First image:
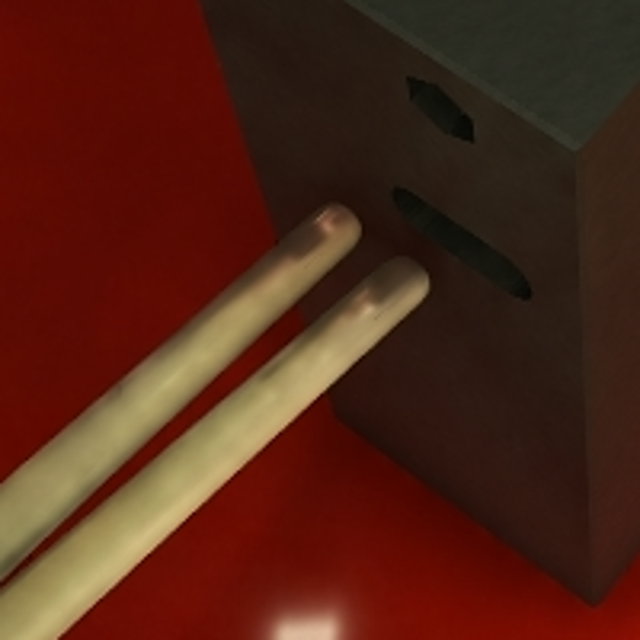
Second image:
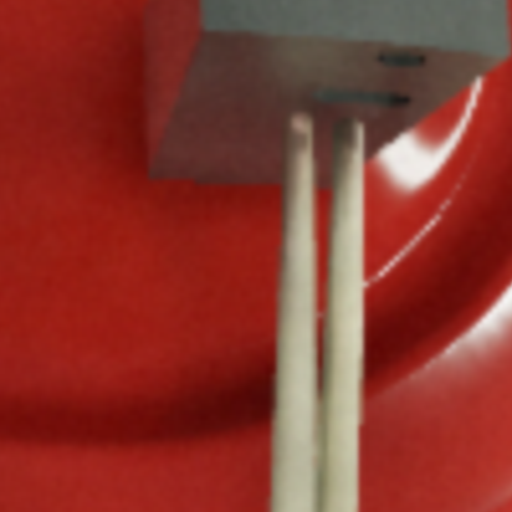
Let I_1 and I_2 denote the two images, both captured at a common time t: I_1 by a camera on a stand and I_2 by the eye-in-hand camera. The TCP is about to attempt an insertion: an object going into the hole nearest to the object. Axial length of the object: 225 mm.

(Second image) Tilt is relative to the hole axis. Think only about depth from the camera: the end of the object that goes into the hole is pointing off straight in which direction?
Away from the camera
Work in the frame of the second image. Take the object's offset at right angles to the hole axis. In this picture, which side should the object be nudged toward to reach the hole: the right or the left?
It should be nudged toward the right.
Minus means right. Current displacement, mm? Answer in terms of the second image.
5.2 mm
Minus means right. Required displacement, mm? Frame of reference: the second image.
-5.2 mm
